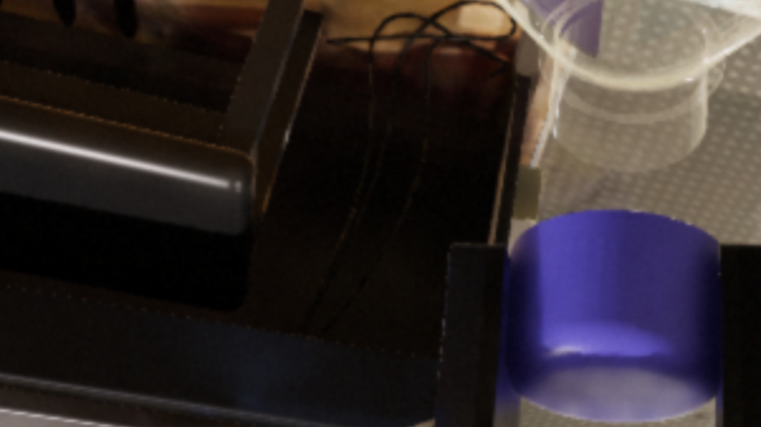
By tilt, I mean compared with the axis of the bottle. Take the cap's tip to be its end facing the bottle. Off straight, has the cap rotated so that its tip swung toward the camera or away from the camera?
Toward the camera
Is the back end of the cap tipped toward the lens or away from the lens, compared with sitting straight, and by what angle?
Away from the lens, 8°
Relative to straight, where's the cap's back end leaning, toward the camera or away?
It's leaning away from the camera.
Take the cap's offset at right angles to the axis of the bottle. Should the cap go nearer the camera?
No
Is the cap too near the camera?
Yes
